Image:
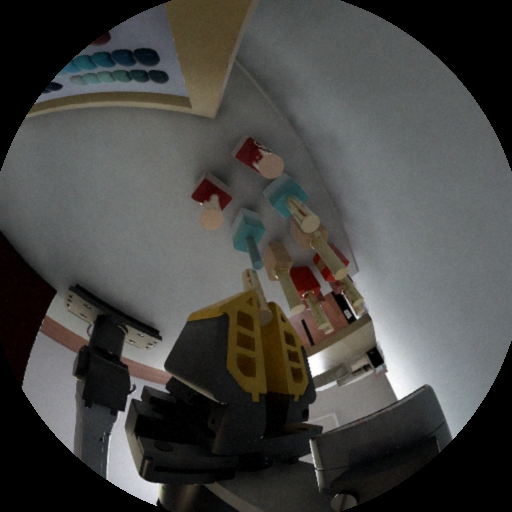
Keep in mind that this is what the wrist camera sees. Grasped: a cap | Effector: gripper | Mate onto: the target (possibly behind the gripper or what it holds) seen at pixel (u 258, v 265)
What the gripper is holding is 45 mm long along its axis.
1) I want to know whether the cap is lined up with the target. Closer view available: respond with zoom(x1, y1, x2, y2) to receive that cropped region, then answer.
zoom(210, 220, 310, 320)
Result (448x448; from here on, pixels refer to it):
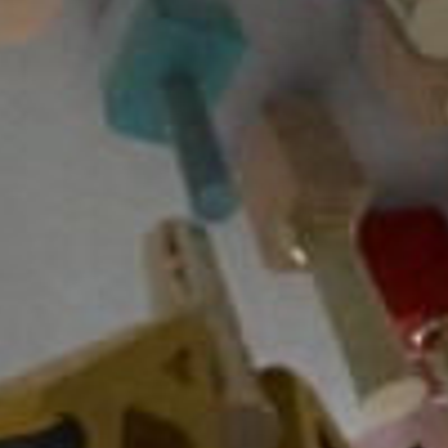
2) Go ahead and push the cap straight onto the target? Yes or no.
No. Swing the cap's rear end 8° to the far side, pivoting on its leading end. Move the cap 8.8 mm right and 2.0 mm to the near side. Then guide it straight on.
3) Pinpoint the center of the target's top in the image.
(215, 204)
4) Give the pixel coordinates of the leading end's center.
(175, 247)
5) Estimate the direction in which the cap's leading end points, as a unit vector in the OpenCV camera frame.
[-0.18, -0.49, 0.85]
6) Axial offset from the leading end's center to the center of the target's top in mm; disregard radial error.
5.6 mm
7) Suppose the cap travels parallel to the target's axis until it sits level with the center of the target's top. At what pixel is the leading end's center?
(170, 225)
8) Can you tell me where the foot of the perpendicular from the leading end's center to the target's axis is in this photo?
(222, 225)
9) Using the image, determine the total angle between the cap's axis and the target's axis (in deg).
8°
